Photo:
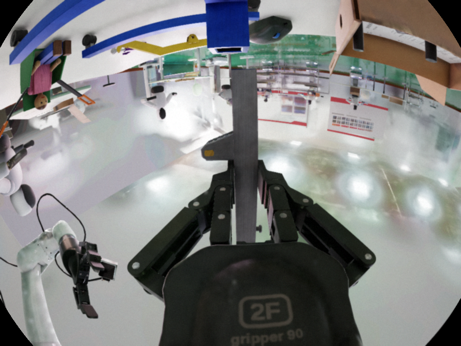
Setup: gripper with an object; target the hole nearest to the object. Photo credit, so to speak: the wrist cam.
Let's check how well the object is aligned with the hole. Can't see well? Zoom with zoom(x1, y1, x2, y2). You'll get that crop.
zoom(180, 10, 330, 160)
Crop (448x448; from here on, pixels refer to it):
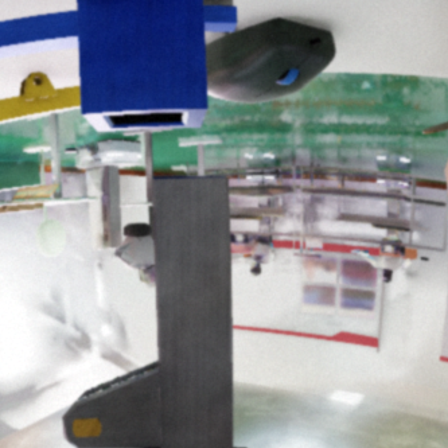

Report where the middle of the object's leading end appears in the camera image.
[188, 183]

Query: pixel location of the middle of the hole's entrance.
[146, 120]

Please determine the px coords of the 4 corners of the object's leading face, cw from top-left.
[151, 176], [228, 175], [221, 189], [152, 190]

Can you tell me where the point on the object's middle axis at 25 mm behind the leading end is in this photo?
[191, 269]

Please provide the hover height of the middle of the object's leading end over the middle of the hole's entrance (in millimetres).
19

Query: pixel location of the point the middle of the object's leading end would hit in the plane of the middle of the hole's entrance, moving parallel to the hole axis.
[186, 117]

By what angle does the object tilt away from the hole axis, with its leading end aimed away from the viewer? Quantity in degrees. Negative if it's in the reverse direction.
+8.6

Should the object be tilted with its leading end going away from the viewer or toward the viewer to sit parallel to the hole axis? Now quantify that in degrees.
8.6° toward

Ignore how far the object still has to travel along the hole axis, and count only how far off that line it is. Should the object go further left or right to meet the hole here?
left

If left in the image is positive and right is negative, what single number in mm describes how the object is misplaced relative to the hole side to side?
-11 mm

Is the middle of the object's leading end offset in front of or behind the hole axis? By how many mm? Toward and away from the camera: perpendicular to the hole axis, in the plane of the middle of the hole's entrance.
4 mm in front
